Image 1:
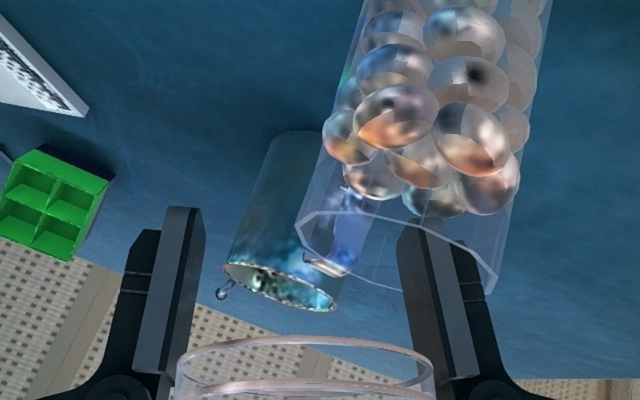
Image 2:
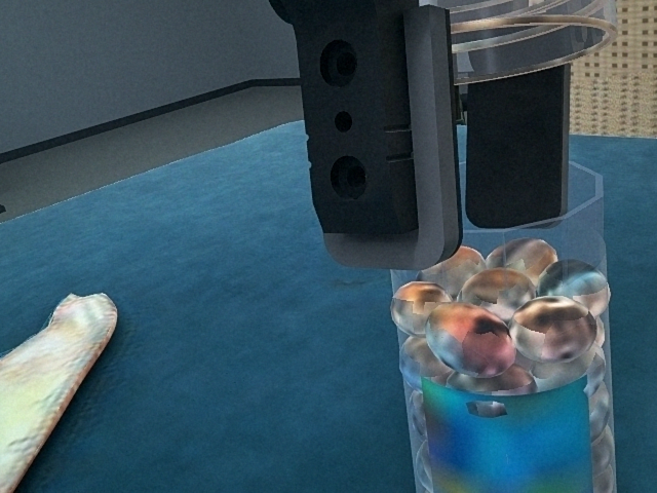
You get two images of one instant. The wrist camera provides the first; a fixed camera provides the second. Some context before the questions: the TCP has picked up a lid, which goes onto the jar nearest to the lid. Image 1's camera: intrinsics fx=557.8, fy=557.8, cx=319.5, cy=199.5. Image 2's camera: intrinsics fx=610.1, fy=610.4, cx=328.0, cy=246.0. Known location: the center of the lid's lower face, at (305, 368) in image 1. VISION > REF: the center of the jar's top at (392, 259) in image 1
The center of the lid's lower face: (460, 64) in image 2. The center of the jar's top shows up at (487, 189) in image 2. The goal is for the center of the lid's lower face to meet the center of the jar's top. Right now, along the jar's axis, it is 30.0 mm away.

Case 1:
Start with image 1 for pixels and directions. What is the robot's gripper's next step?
Tilt the lid's tail end 17° left and 6° away from the camera, pivoting on its leading end. Move the lid 12 mm right. Then guide it straight on.
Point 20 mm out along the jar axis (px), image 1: (368, 341)
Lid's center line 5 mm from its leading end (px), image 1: (304, 392)
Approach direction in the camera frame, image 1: [0.31, -0.87, 0.39]
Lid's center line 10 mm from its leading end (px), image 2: (456, 10)
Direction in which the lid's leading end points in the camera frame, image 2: [0.09, 0.99, 0.09]
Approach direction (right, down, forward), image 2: [0.17, 0.90, 0.39]
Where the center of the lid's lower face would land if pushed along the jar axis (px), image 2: (473, 208)
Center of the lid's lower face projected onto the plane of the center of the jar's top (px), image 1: (345, 245)
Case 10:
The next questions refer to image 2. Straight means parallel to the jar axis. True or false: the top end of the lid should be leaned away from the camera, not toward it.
False
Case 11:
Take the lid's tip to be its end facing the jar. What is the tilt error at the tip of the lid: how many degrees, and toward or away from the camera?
18° toward the camera
